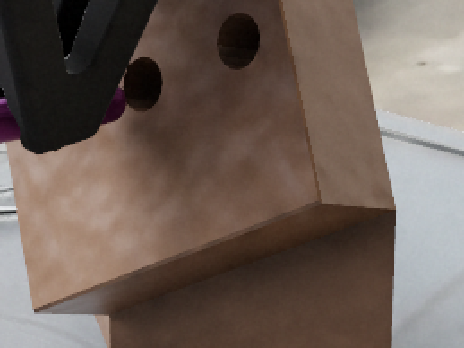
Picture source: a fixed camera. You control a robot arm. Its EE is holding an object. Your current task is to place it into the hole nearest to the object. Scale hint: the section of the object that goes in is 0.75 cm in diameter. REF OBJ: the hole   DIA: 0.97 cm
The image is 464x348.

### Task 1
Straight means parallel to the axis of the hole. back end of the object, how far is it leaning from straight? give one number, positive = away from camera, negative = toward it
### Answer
+2°

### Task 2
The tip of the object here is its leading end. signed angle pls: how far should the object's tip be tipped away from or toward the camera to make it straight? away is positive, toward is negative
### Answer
+2°

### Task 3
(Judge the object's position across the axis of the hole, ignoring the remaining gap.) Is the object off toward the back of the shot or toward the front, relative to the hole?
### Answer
Toward the back

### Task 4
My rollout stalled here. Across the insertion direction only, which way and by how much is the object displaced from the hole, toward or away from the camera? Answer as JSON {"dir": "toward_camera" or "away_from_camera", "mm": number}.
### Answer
{"dir": "away_from_camera", "mm": 3}

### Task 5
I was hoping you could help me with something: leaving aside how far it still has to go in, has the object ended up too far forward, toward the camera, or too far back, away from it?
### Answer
back

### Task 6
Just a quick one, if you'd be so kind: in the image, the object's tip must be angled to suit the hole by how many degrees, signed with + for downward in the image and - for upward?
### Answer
+12°

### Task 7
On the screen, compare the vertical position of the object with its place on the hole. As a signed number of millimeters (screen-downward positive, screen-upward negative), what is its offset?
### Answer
+3 mm

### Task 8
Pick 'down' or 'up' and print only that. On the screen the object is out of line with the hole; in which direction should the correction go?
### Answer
up

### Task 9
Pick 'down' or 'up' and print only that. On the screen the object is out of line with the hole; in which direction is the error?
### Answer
down
